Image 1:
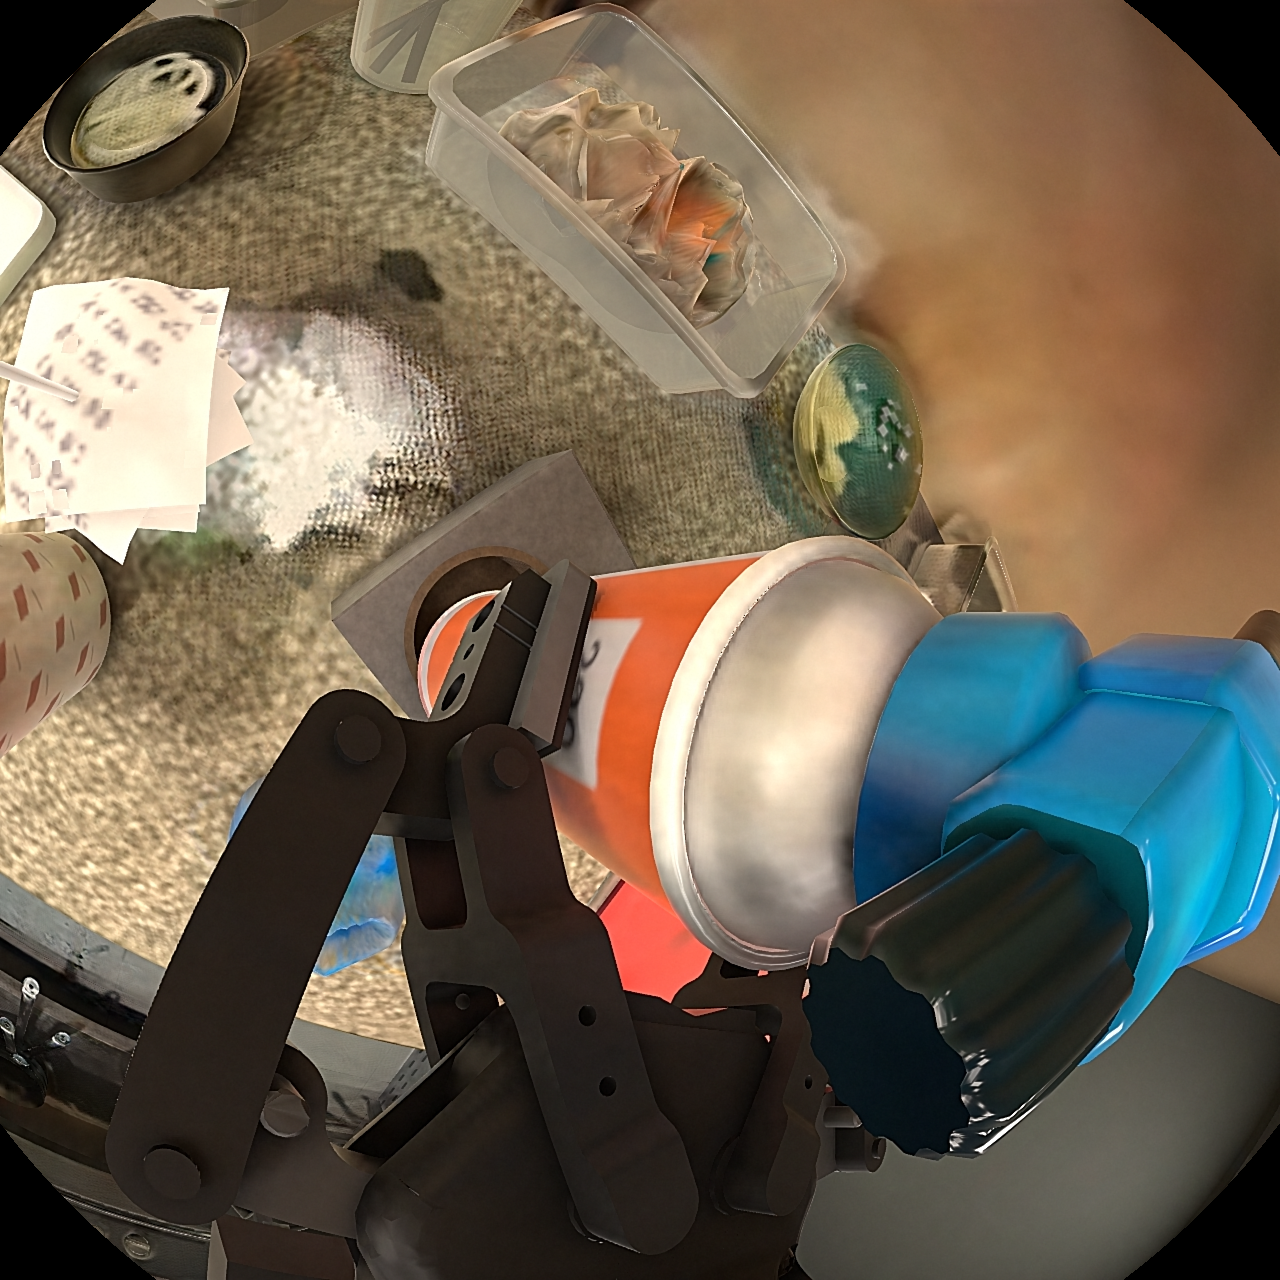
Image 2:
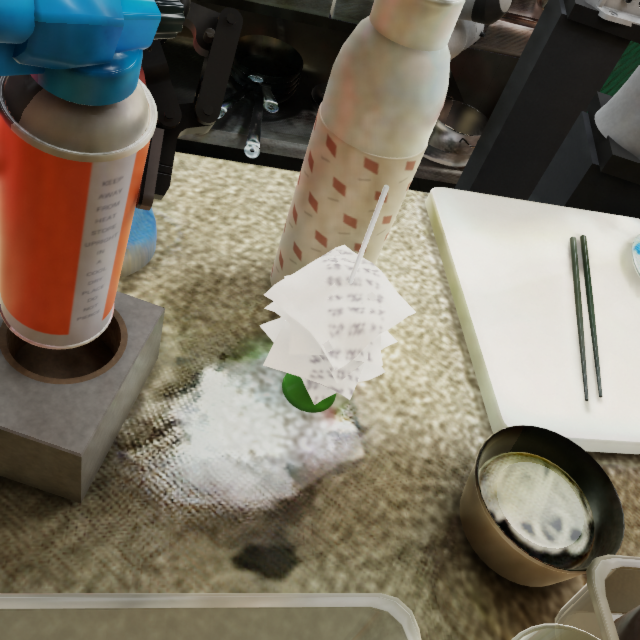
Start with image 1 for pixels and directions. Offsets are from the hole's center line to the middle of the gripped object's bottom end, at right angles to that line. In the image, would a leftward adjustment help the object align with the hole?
No

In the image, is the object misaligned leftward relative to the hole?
Yes

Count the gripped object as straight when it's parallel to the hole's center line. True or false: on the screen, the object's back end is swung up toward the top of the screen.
True

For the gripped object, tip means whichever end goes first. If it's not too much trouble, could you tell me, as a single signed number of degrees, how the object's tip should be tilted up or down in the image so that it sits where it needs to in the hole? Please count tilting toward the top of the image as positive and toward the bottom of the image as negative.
+9.5°

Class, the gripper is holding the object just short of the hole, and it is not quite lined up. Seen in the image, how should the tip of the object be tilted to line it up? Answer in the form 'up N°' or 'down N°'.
up 9.5°

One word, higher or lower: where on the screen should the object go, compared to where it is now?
higher
